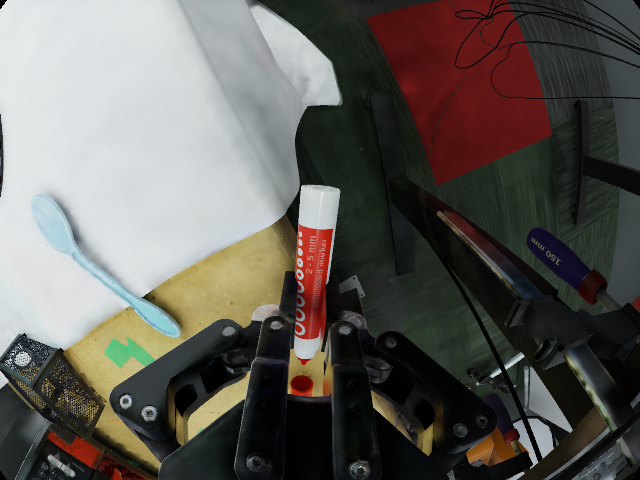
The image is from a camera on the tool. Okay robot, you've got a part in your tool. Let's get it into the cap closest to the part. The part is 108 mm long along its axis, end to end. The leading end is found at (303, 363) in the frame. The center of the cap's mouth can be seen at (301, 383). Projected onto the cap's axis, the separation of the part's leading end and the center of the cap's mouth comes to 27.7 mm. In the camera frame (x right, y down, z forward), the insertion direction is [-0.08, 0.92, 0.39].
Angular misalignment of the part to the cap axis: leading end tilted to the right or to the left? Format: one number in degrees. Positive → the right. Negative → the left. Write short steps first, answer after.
Leading end at (303, 363)
50 mm back along its center line: (310, 296)
If it were straight, that would be at (308, 301)
The difference has a component of 1.7 px to the right
At about 1.9 px/mm, that's 1.7 / 1.9 = 0.9 mm
Its back end leans asin(0.9 / 50) = 1° that way, so its leading end points to the left
Answer: -1

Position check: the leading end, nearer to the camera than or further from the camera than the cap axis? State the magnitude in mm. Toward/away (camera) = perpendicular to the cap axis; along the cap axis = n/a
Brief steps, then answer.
Leading end at (303, 363), cap at (301, 383)
Gap along the axis ≈ 27.7 mm
Pushed straight in, it lands at (302, 388)
Its miss has a component of 4.4 px nearer to the camera
Scale that way ≈ 1.1 px/mm
Offset = 4.4 / 1.1 = 4.0 mm
Answer: Nearer, 4.0 mm

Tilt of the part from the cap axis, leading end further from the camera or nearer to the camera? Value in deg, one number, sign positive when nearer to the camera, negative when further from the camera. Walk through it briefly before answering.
If it were straight, the part would be seen about 41° from end-on
It's seen about 45° from end-on
Its back end leans 45 - 41 = 4° further from the camera, so its leading end points nearer to the camera
Answer: 4

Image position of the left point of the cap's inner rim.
(292, 382)

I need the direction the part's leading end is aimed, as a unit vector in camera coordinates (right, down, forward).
[-0.10, 0.94, 0.32]
